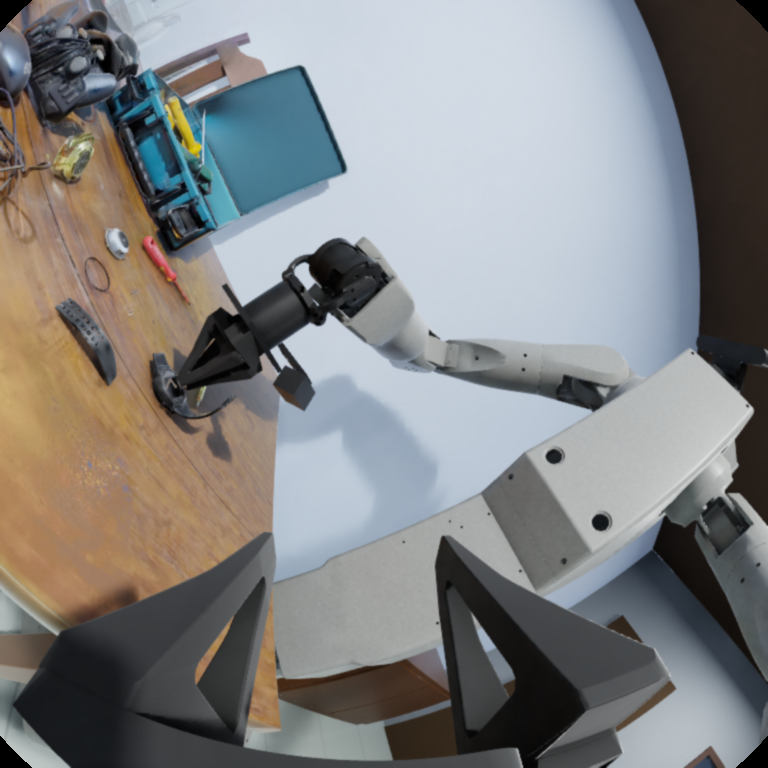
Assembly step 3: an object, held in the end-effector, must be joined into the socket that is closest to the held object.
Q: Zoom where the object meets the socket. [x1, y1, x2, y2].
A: [140, 330, 240, 430]
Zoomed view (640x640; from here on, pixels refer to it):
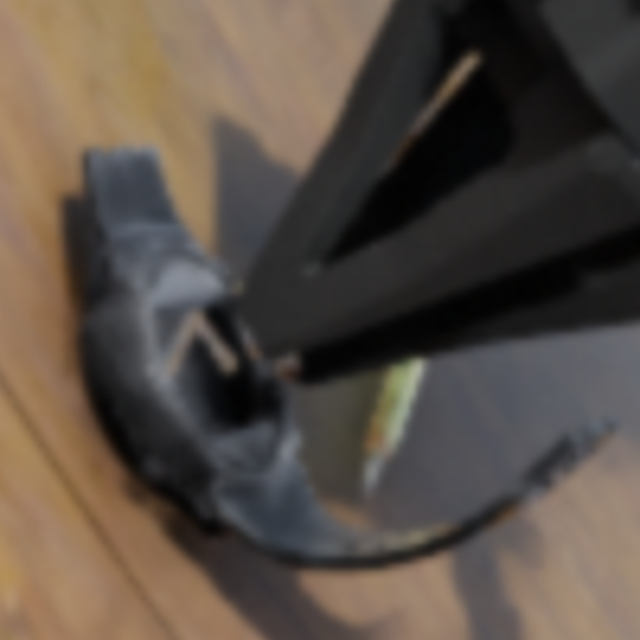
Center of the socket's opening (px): (218, 363)
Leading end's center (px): (258, 335)
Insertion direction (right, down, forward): [-0.91, 0.41, -0.04]
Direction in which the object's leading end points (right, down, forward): [-0.88, 0.44, -0.17]
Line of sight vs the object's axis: 71 degrees
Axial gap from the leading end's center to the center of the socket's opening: 7 mm
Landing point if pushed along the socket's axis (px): (226, 353)
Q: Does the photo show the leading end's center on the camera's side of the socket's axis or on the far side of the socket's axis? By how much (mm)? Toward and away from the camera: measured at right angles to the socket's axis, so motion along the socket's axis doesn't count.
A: Hard to tell from this view: somewhere between 2 mm to the far side and 13 mm to the far side. I'd look again from closer, or from another side.
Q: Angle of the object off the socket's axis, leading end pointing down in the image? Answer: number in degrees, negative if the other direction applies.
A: 0
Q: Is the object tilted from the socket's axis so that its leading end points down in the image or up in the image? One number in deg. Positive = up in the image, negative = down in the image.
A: 0
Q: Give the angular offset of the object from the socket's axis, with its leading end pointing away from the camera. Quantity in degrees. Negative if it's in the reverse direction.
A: -8
